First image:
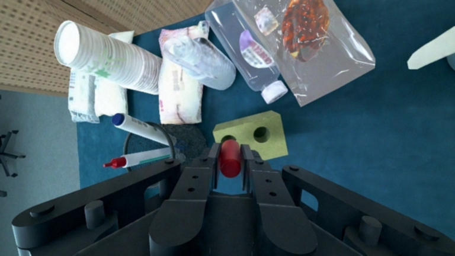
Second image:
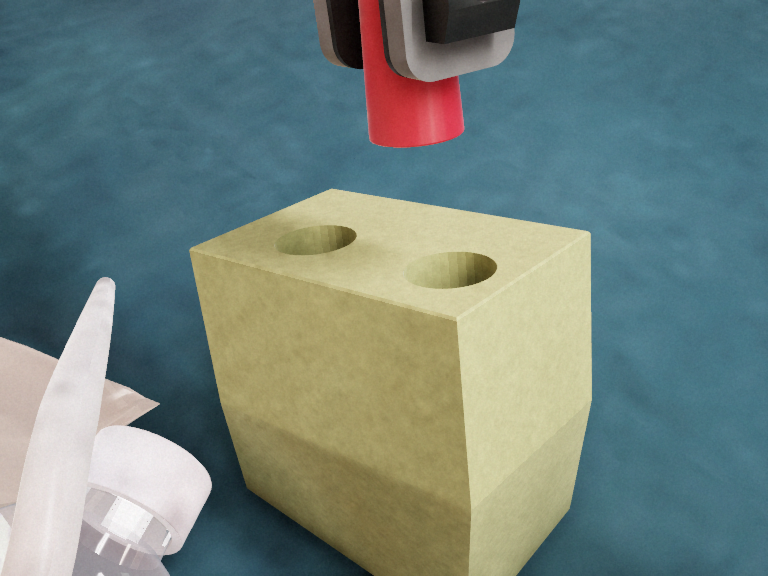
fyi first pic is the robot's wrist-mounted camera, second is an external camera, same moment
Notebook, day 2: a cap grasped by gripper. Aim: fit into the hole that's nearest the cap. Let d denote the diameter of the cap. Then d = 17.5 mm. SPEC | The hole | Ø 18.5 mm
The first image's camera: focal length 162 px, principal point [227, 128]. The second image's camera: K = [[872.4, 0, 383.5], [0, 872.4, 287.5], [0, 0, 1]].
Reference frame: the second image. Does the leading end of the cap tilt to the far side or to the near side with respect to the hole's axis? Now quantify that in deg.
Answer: 0.2° to the far side
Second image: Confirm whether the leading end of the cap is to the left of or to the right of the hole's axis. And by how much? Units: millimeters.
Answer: 4.1 mm left
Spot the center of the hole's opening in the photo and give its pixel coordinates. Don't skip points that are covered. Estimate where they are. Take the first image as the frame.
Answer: [228, 143]
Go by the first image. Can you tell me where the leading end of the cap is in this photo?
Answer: [230, 148]
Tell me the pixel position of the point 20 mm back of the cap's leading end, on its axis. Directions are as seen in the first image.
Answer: [230, 156]
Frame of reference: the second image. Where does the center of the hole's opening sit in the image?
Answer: [449, 269]
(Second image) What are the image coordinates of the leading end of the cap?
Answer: [416, 134]
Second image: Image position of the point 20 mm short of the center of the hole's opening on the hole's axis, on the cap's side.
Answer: [442, 171]
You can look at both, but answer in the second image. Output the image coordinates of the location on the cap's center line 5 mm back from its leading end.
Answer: [414, 107]
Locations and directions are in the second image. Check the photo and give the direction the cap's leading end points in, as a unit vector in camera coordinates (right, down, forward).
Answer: [0.11, 0.91, 0.40]
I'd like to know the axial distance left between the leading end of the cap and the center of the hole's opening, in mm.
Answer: 27.4
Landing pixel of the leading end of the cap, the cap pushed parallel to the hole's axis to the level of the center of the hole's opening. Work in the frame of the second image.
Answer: [428, 271]
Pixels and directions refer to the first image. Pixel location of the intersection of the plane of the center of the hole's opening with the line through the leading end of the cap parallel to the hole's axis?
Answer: [230, 140]
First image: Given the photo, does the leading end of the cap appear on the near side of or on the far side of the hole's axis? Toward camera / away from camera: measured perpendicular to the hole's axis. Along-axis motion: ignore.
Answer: Near side
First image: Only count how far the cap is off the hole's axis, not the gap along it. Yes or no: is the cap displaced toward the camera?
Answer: Yes
